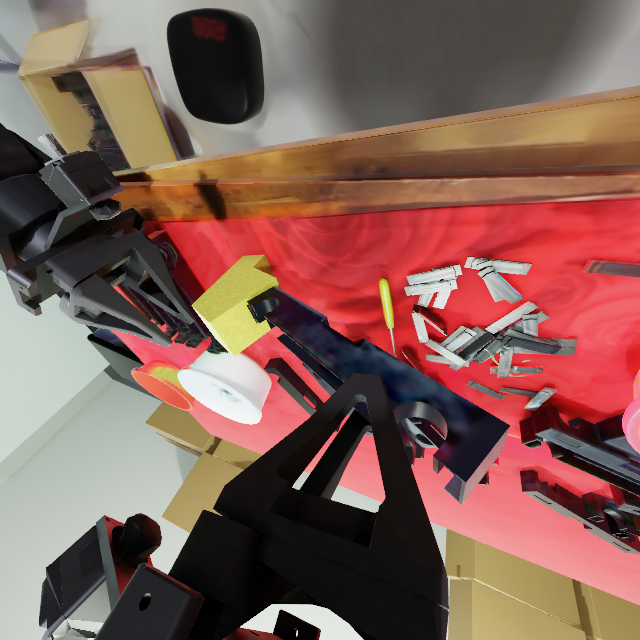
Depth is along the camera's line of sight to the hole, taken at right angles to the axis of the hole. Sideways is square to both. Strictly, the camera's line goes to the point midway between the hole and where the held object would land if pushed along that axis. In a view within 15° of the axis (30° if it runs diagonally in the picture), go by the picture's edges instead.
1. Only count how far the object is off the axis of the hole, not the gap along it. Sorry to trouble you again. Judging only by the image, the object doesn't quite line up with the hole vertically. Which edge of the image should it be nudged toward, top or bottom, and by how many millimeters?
Bottom, 2 mm
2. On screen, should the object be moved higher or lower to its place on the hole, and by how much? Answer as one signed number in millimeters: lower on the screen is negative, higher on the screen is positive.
-2 mm
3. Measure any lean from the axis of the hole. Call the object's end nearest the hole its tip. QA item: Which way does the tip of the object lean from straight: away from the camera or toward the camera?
The tip leans 3.8° away from the camera.
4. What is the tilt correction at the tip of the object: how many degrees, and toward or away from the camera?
3.8° toward the camera
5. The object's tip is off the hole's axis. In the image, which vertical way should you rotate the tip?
Down
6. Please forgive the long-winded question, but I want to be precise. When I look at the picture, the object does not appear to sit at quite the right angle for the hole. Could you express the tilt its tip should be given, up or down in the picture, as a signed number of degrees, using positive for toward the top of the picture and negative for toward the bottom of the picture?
-2.8°
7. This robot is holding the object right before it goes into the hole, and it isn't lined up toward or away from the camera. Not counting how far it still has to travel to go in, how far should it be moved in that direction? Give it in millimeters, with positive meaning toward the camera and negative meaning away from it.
-3 mm
